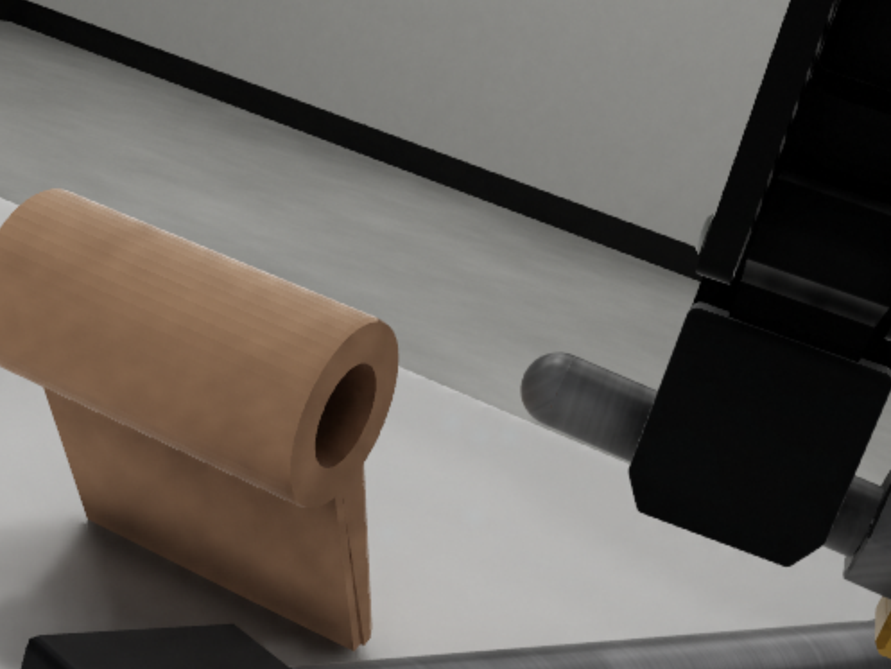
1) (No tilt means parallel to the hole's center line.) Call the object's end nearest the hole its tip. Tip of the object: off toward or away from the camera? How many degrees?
Toward, 14°
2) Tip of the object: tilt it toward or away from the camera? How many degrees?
Away, 14°
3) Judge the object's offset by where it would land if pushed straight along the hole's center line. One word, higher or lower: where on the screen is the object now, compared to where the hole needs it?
higher
